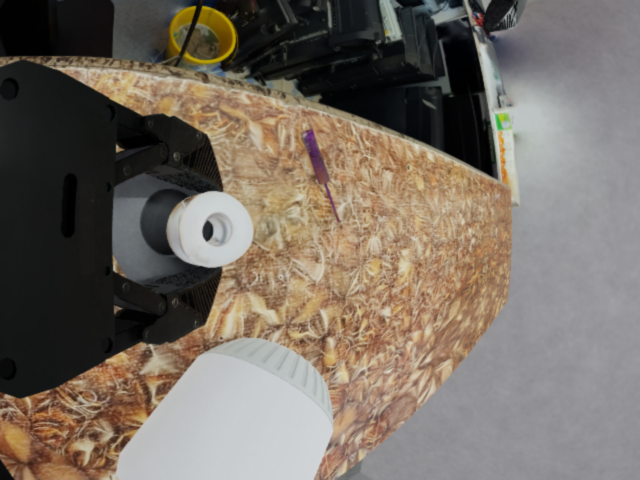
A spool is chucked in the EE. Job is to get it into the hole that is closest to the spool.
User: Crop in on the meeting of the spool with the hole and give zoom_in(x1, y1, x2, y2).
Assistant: zoom_in(60, 120, 260, 320)
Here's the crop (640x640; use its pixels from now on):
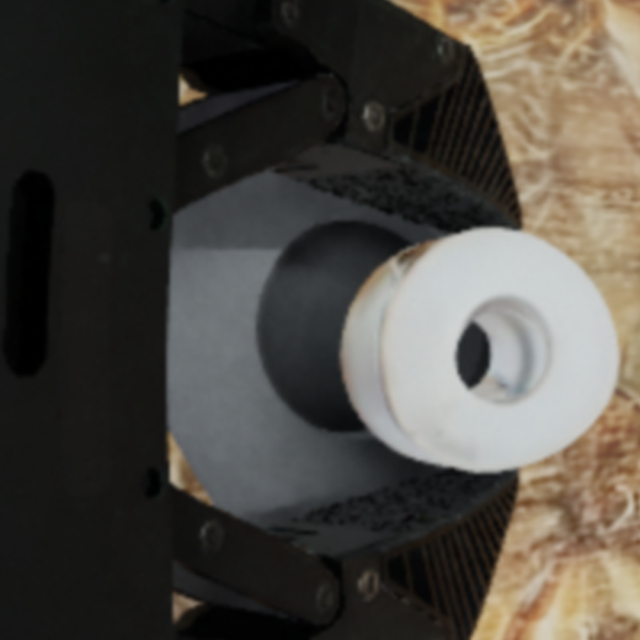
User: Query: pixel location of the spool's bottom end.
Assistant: (454, 355)
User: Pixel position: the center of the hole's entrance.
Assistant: (373, 328)
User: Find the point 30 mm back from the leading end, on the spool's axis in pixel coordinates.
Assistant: (504, 356)
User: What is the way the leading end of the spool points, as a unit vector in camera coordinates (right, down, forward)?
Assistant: [-0.68, -0.03, 0.73]
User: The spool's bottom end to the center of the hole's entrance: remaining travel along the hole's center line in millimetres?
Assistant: Can't tell exactly at this size: about 1 to 24 mm. A closer look would help.
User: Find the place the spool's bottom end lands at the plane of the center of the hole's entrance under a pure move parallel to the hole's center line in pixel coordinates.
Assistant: (448, 355)
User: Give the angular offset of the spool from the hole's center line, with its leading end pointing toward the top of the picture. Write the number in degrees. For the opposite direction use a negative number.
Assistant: -0.3
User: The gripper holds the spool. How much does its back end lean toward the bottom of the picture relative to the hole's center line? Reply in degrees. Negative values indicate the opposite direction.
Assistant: -0.3
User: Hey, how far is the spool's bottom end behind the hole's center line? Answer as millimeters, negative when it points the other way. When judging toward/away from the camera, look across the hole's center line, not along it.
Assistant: 18.4
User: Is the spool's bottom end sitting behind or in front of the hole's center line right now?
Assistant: Behind
